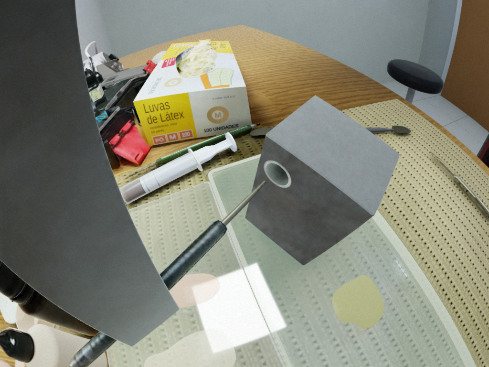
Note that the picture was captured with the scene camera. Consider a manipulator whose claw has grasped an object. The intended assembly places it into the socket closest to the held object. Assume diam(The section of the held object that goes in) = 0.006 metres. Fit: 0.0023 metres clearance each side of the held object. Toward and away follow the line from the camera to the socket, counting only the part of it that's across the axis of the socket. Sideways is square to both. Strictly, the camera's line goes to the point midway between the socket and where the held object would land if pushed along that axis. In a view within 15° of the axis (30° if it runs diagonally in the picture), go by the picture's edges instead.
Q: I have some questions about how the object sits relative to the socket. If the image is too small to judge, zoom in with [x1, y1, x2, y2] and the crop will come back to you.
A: [200, 140, 300, 240]
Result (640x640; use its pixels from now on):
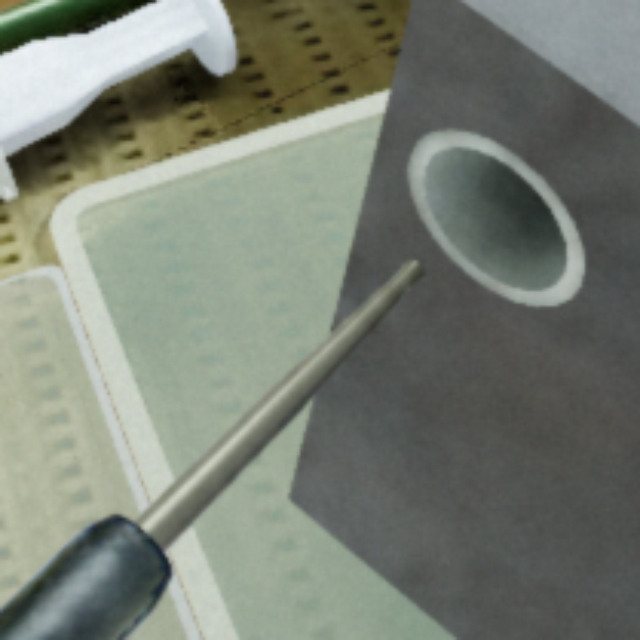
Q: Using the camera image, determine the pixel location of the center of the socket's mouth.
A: (493, 220)
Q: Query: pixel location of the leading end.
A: (422, 262)
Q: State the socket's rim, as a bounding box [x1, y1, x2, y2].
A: [423, 146, 567, 291]
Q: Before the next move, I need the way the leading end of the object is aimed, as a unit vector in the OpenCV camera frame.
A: [0.65, -0.62, 0.44]
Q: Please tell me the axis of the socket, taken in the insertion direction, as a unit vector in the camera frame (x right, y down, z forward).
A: [0.65, -0.61, 0.45]
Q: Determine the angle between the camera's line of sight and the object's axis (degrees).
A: 60 degrees
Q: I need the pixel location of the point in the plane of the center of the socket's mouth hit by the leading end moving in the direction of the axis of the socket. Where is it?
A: (450, 233)
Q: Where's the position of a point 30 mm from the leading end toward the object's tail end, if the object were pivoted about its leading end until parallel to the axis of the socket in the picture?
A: (69, 605)
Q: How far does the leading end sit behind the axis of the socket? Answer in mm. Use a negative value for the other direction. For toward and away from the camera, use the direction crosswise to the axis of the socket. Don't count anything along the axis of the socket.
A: 4.4
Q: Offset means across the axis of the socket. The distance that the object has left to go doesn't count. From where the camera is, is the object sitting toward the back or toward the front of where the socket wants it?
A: back
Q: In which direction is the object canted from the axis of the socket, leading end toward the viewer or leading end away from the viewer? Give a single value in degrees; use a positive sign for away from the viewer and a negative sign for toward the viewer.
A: -1
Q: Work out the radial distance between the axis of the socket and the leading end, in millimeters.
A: 4.6 mm
